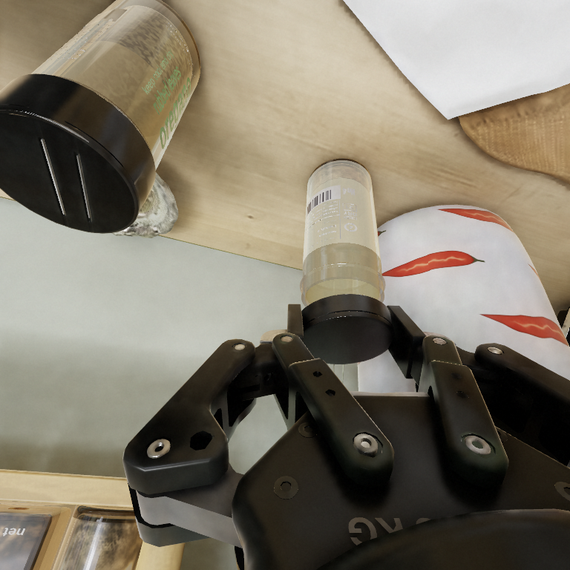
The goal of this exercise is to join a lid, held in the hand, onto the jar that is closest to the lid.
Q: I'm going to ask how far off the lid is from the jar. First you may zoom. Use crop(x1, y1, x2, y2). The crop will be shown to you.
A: crop(270, 240, 430, 400)
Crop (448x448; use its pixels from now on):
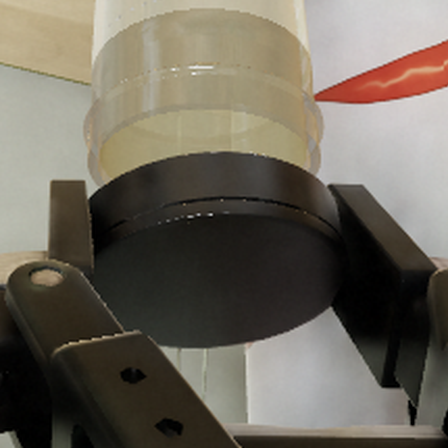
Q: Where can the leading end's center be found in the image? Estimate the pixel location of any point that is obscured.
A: [202, 231]
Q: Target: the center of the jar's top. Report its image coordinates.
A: [201, 167]
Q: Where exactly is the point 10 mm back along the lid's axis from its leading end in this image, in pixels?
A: [208, 276]
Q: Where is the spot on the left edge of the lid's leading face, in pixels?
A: [73, 241]
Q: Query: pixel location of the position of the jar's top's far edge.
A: [202, 219]
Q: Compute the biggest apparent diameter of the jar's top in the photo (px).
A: 234 px
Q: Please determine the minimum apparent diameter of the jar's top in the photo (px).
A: 115 px
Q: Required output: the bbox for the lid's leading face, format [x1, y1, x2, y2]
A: [73, 150, 336, 294]
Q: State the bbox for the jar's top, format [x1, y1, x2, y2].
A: [86, 102, 319, 219]
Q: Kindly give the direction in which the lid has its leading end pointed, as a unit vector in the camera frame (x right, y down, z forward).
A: [0.01, -0.76, 0.65]
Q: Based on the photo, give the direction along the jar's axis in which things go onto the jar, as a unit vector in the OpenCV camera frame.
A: [0.08, -0.84, 0.54]
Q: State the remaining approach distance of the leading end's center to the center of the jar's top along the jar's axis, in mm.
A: 12.5 mm
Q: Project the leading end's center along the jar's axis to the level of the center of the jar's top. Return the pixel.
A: [200, 175]
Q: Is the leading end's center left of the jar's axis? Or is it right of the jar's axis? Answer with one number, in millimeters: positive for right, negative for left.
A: -0.2
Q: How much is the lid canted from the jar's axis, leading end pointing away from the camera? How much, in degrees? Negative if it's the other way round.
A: 7
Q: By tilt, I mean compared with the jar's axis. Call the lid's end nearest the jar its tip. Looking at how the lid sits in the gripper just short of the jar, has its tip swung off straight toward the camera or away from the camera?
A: Its tip has swung 7° away from the camera.
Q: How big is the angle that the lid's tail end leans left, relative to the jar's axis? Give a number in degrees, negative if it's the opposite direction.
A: -5
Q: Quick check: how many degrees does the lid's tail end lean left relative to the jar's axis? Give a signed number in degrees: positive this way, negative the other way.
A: -5
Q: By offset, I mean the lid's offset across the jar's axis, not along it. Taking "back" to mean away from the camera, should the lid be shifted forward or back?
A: forward
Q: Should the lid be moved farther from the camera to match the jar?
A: No
